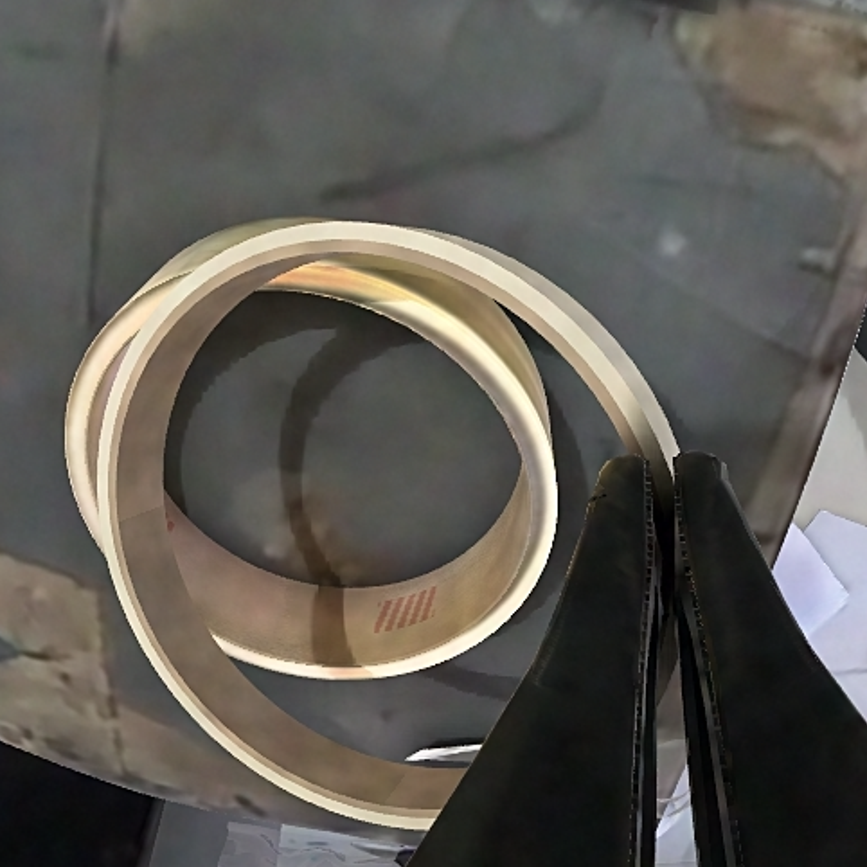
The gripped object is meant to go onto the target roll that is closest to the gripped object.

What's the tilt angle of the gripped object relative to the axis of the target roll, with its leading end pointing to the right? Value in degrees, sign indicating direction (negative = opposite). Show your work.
Leading end at (386, 530)
10 mm back along its center line: (357, 551)
If it were straight, that would be at (379, 574)
The difference has a component of 27.2 px to the left
At about 7.58 px/mm, that's 27.2 / 7.58 = 3.6 mm
Its back end leans asin(3.6 / 10) = 21° that way, so its leading end points to the right
So: 21
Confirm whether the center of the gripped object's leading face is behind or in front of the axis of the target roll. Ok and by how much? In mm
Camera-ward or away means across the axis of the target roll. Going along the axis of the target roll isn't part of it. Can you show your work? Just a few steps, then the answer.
Leading end at (386, 530), target roll at (299, 504)
Gap along the axis ≈ 25.3 mm
Pushed straight on, it lands at (402, 440)
Its miss has a component of 90.4 px toward the viewer
Scale that way ≈ 4.73 px/mm
Offset = 90.4 / 4.73 = 19.1 mm
So: In front, 19.1 mm
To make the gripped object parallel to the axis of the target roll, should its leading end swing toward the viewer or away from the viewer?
Toward
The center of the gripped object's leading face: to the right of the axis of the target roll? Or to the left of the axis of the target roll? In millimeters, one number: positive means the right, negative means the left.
14.3
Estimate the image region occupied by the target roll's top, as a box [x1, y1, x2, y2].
[64, 262, 555, 681]
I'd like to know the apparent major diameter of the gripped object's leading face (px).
593 px
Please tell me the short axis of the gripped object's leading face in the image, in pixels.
514 px
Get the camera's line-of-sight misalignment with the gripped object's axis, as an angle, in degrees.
29°
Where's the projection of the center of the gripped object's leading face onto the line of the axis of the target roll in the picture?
(270, 597)
